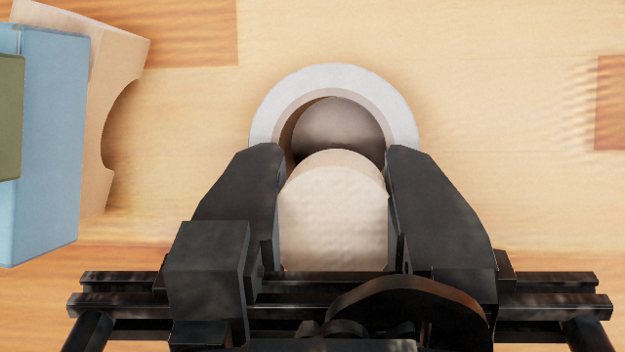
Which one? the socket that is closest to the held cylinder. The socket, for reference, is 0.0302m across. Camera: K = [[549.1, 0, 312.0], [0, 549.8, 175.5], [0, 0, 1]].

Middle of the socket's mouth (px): [331, 151]
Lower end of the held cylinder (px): [336, 199]
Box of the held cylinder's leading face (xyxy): [284, 148, 388, 250]
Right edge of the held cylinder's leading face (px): [388, 200]
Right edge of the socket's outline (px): [386, 152]
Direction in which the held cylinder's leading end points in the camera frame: [0.07, -0.16, 0.99]
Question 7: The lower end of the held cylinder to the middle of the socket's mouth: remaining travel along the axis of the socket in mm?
Hard to tell from nearly end-on: probably 0 to 9 mm. A side view would settle it.
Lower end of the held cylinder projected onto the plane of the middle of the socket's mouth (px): [337, 197]
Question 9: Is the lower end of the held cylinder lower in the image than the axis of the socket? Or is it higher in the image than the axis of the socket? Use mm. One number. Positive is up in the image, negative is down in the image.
-12.9
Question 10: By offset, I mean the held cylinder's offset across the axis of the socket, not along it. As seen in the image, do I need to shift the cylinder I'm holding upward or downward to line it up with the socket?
upward
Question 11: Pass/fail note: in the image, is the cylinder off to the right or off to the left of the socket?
Off to the right
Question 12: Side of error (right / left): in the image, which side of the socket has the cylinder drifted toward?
Right
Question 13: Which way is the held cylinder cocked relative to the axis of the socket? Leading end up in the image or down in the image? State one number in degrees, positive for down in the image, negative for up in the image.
-0.8
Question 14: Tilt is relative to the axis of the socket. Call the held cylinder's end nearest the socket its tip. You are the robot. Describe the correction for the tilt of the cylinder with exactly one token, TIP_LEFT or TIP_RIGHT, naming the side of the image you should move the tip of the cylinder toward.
TIP_RIGHT
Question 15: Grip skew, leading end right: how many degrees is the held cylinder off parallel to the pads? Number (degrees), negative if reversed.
1.5
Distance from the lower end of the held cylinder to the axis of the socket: 13.0 mm
